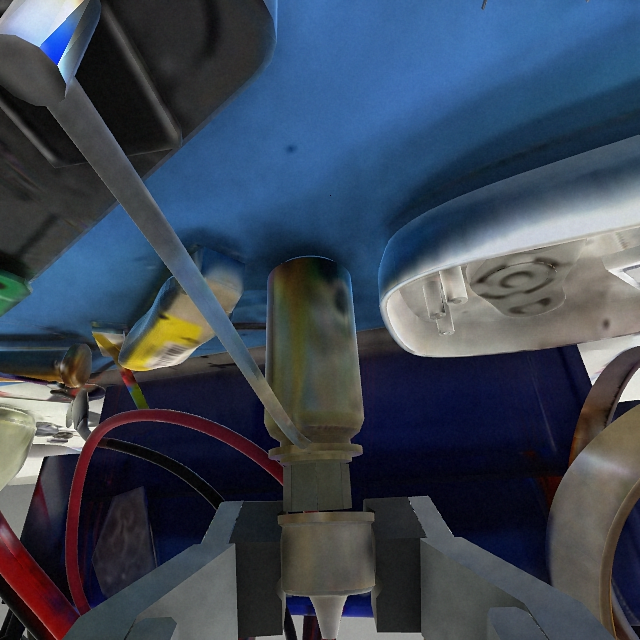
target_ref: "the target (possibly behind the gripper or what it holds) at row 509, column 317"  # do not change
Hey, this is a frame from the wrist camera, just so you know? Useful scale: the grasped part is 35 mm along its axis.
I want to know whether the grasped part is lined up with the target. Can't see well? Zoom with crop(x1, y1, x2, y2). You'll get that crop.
crop(220, 420, 440, 640)
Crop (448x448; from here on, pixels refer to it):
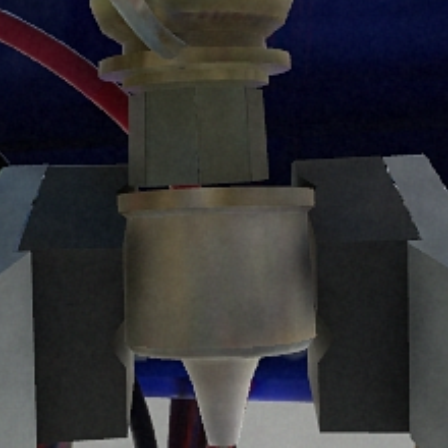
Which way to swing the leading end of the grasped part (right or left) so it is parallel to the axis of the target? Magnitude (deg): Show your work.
Leading end at x=215, y=193
10 mm back along its center line: x=219, y=314
If it were straight, that would be at x=221, y=313
The difference has a component of 1.9 px left
At about 10.62 px/mm, that's 1.9 / 10.62 = 0.2 mm
Its tail end leans asin(0.2 / 10) = 1° that way, so its leading end points right
Answer: Left, 1°
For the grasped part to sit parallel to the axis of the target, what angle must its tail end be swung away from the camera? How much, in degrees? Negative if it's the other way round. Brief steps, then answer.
Leading end at x=215, y=193
10 mm back along its center line: x=219, y=314
If it were straight, that would be at x=221, y=313
The difference has a component of 1.8 px closer to the camera
At about 2.03 px/mm, that's 1.8 / 2.03 = 0.9 mm
Its tail end leans asin(0.9 / 10) = 5° that way, so its leading end points farther from the camera
Answer: 5
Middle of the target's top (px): x=199, y=182
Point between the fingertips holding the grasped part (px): x=215, y=215
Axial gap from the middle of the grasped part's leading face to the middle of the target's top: 1.1 mm
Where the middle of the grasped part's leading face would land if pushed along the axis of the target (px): x=215, y=181
